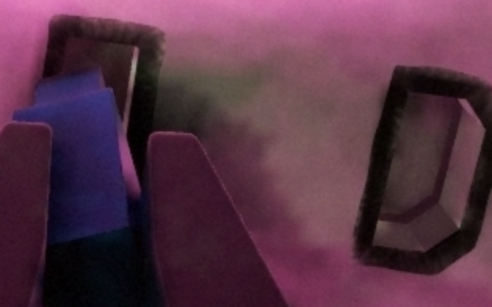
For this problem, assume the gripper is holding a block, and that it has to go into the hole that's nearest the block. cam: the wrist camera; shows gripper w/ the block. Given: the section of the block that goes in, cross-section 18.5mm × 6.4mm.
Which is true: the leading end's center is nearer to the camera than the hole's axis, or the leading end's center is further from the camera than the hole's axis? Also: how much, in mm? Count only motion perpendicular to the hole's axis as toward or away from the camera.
Further, 1.8 mm
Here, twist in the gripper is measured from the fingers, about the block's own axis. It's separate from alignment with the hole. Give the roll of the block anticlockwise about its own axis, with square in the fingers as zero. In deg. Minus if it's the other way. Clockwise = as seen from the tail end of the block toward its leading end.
19
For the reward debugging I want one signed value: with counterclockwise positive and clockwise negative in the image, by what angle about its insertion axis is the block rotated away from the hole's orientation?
23°
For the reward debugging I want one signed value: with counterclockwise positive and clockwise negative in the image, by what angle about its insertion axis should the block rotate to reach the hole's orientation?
-23°
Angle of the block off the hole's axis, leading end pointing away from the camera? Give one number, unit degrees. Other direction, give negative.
-6
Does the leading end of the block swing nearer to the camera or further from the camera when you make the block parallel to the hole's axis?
Further
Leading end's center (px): (92, 153)
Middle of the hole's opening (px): (90, 131)
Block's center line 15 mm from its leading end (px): (92, 222)
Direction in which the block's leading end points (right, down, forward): [-0.08, -0.44, 0.89]
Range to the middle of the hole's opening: 11.9 cm
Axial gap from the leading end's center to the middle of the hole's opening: 1.8 mm
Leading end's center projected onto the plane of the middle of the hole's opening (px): (92, 147)
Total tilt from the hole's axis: 6°
